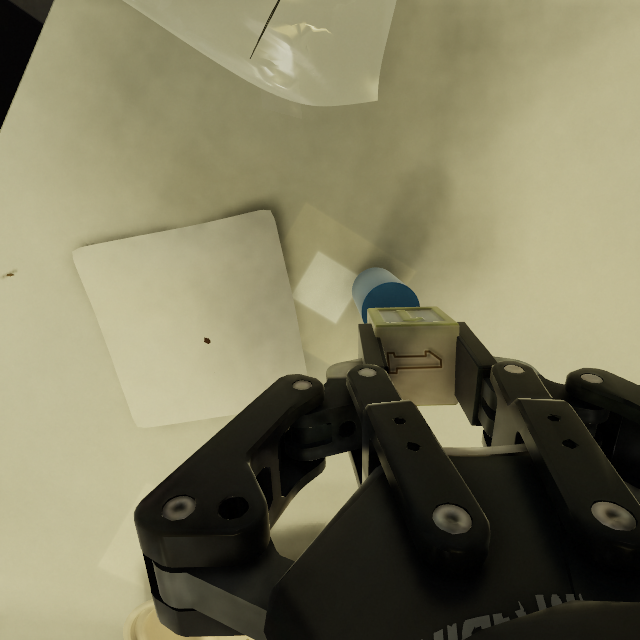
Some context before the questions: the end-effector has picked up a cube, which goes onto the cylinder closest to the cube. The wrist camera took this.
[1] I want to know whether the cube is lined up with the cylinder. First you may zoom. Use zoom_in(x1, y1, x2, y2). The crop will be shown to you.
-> zoom_in(320, 270, 470, 420)
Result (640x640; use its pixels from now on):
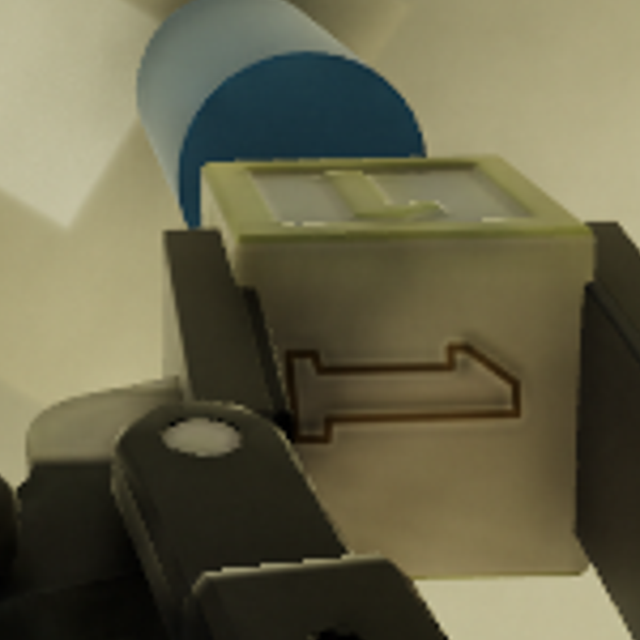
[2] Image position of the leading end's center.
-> (353, 309)
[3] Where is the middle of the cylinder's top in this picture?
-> (303, 177)
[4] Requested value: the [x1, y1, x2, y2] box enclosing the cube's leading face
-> [199, 147, 504, 464]
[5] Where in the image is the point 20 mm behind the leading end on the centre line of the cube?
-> (393, 369)
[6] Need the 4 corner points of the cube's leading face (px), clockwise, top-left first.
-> (199, 161), (504, 147), (501, 452), (207, 464)
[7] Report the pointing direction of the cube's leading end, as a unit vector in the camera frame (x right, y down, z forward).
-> [0.01, -0.21, 0.98]
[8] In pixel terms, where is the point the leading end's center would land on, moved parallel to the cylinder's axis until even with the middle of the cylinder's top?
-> (296, 225)
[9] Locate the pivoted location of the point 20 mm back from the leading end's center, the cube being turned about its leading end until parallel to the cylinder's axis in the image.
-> (397, 375)
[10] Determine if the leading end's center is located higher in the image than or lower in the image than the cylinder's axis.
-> Lower
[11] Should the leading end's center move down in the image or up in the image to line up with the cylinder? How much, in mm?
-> 5.7 mm up
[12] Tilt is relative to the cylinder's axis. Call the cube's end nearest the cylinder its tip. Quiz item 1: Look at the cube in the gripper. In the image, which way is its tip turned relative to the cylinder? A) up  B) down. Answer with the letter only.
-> B
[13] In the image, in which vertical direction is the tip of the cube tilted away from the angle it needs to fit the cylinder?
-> Down
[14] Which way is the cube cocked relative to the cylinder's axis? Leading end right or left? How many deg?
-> 1.0 degrees right
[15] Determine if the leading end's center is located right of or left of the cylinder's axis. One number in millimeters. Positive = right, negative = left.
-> -0.5
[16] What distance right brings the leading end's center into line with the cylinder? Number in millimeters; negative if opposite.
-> 0.5
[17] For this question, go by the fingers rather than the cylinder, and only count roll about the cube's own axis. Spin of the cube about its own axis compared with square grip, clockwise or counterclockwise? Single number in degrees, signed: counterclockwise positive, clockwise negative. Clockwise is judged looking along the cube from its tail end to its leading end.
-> 1.2
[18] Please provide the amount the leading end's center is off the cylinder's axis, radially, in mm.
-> 5.7
